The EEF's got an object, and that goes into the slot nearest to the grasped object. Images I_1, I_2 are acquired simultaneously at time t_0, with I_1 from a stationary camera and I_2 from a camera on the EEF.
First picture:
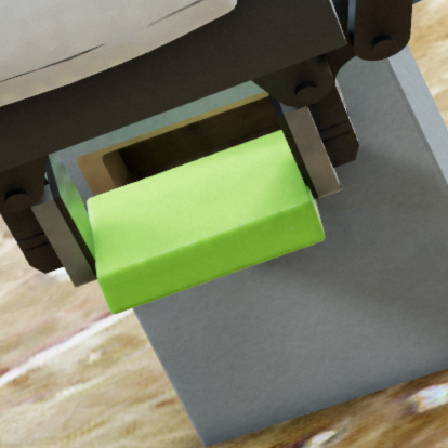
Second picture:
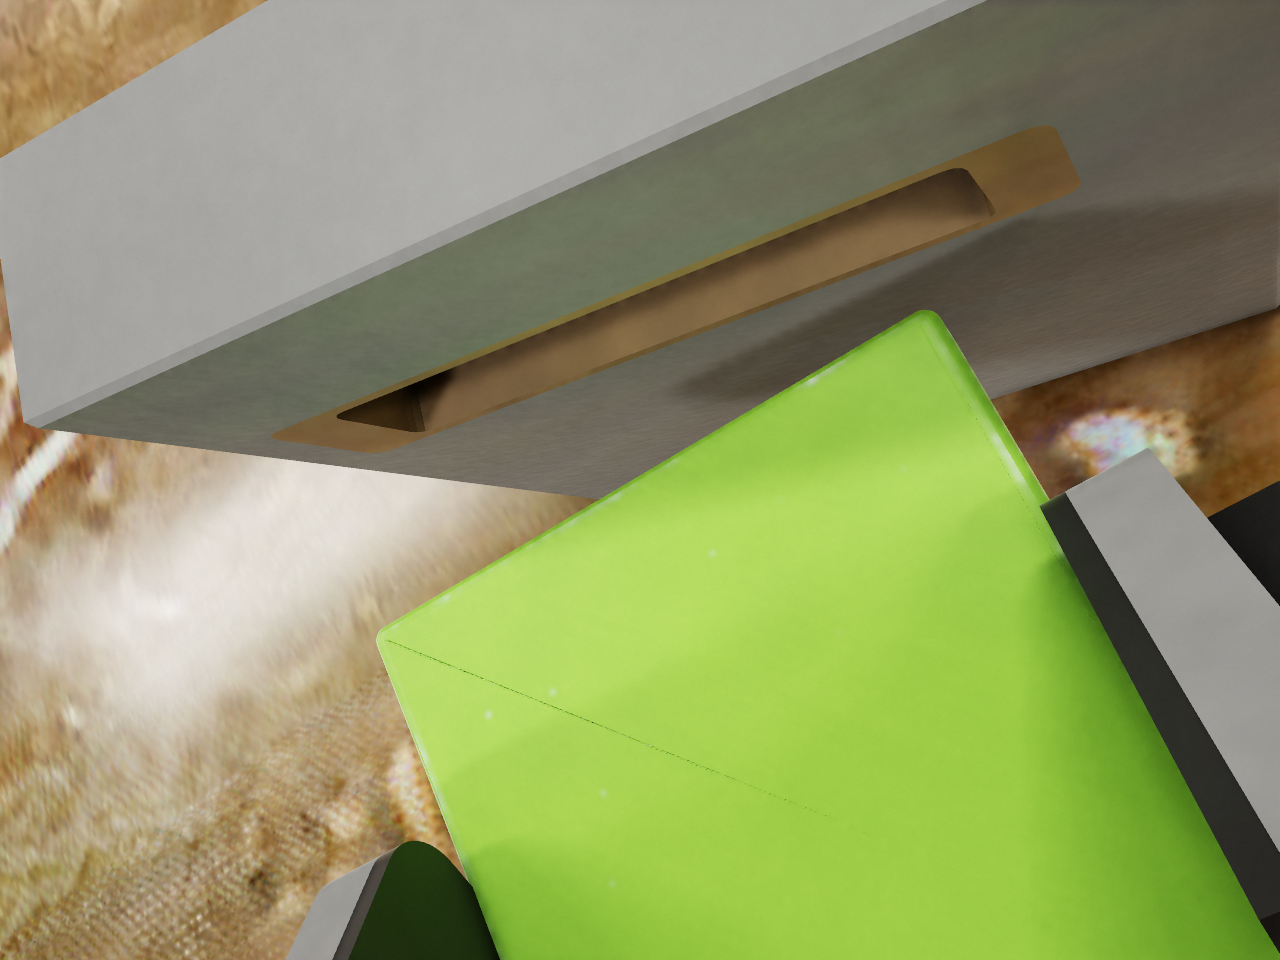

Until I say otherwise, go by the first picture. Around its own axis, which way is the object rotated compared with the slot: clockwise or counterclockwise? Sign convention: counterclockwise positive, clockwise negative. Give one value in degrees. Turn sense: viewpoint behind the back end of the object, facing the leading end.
-5
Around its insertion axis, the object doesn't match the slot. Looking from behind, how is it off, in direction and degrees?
Clockwise by 5°
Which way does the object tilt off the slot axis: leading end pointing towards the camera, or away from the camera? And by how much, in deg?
Away, 11°
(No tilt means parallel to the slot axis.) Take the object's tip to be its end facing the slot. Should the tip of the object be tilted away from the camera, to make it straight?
No
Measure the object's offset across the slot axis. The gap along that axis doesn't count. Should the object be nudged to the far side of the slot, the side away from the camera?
No
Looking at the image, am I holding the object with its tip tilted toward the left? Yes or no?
Yes
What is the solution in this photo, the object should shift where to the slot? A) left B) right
B
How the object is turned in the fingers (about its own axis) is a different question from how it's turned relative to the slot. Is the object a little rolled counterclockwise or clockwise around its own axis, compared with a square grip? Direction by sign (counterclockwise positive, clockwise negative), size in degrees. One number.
0
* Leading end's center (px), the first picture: (195, 180)
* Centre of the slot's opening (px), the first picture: (213, 142)
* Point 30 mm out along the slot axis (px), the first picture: (195, 206)
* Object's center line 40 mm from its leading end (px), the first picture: (207, 245)
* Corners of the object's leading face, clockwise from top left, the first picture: (85, 198), (292, 124), (306, 162), (100, 236)
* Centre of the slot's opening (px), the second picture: (646, 321)
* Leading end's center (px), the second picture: (652, 487)
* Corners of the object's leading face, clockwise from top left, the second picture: (365, 632), (928, 298), (953, 336), (434, 638)
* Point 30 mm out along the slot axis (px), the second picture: (744, 725)
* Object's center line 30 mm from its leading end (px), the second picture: (833, 871)
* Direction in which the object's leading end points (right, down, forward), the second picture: [-0.40, -0.86, 0.32]
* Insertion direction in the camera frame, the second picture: [-0.23, -0.96, 0.19]
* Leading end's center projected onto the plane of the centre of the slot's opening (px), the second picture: (618, 343)
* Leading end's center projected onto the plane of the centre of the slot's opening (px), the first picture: (202, 156)
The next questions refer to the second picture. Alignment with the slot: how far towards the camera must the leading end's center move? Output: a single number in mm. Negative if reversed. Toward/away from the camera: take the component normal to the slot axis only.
3.6
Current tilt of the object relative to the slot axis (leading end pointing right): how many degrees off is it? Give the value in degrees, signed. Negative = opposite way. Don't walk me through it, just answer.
-11
